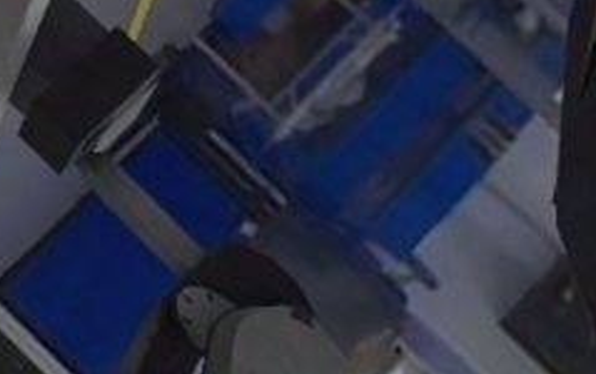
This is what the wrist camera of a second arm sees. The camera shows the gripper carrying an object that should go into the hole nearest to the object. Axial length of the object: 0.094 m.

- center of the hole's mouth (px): (97, 134)
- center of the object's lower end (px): (86, 158)
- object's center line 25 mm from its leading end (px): (140, 212)
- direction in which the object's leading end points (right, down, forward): [-0.71, -0.70, 0.12]
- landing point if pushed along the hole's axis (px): (80, 153)
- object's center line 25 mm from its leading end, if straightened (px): (141, 210)
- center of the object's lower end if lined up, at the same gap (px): (102, 139)
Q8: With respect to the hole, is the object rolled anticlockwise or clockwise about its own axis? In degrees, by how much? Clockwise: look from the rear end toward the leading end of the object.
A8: Hard to tell from this view: probably between 15 degrees clockwise and 28 degrees anticlockwise. I'd look again from closer, or from another side.
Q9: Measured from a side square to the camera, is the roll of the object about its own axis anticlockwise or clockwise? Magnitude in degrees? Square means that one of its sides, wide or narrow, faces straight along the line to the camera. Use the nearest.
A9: Hard to tell from this view: somewhere between 61 degrees clockwise and 18 degrees clockwise. A closer look or another angle would help.
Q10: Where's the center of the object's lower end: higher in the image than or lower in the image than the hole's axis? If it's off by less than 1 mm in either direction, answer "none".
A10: lower
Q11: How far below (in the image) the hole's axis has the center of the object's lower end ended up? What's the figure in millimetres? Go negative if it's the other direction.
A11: 8
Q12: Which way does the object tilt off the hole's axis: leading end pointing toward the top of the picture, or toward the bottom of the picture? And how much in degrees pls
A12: up, 1 degree
